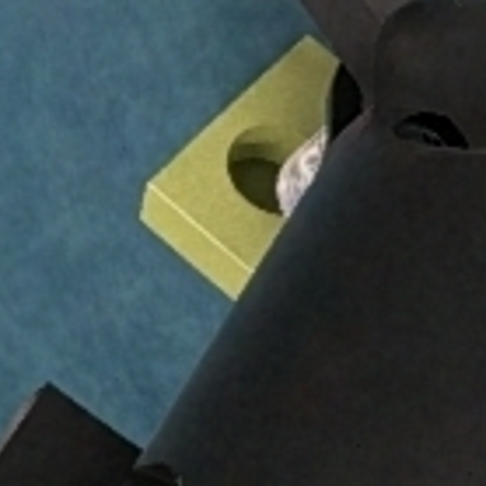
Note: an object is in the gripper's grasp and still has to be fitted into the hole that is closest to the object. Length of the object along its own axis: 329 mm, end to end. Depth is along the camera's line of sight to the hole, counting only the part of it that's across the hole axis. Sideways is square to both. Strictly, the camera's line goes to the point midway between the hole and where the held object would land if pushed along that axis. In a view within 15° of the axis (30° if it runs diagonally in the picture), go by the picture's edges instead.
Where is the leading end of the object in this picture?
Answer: (319, 197)

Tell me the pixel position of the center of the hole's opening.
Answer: (276, 168)

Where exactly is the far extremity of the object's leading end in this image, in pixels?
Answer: (338, 163)

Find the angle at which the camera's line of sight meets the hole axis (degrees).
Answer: 31

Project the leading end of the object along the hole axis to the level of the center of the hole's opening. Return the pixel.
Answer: (314, 205)

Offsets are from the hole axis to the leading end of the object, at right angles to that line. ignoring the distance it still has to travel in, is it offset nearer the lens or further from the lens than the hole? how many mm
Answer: nearer the lens, 5.2 mm

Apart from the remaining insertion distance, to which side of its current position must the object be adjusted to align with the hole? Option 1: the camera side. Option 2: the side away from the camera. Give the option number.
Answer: 2
